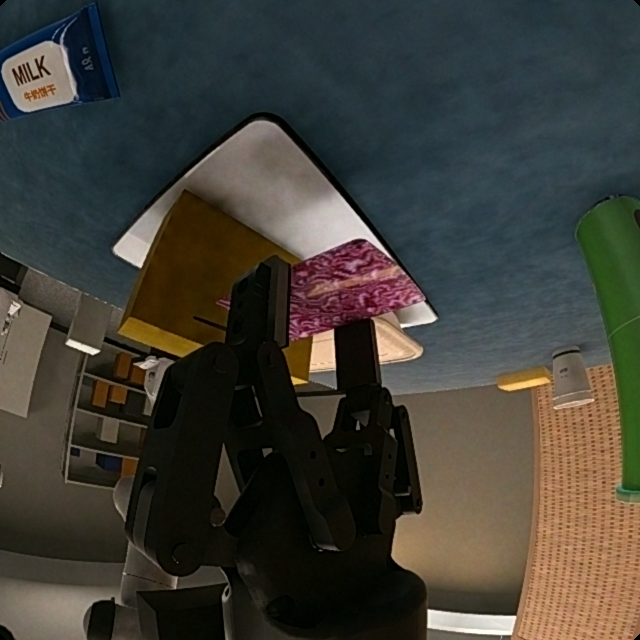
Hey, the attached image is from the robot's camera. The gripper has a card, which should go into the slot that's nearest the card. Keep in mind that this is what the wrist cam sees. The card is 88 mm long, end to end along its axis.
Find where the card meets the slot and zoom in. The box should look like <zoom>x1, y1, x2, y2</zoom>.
<zoom>40, 120, 410, 490</zoom>
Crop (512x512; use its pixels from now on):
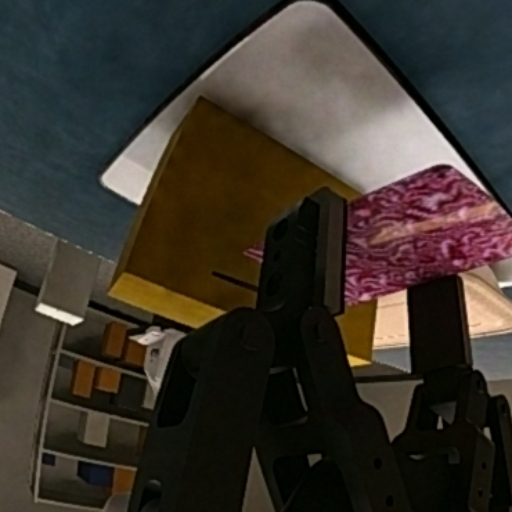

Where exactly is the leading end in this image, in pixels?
(298, 281)

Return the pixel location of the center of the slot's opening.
(268, 293)

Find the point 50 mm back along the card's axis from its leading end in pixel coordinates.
(395, 244)

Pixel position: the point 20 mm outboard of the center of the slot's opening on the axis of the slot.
(292, 283)

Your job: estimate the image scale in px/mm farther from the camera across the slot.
1.8

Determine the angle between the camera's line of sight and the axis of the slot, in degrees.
33°

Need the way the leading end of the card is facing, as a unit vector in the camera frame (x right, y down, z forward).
[-0.77, 0.24, 0.59]

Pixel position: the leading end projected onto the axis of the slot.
(303, 279)

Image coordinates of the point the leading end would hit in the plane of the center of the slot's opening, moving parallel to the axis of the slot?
(263, 295)

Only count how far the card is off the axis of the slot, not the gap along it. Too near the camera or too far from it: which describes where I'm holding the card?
Too near the camera.

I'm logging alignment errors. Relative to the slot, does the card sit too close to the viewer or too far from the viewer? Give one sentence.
It sits too close to the viewer.

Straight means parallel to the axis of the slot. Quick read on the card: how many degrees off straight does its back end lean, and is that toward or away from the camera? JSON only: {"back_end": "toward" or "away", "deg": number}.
{"back_end": "away", "deg": 5}

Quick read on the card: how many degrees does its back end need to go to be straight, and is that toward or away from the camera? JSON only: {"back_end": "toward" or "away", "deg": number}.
{"back_end": "toward", "deg": 5}

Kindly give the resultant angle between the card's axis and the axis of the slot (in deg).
5°
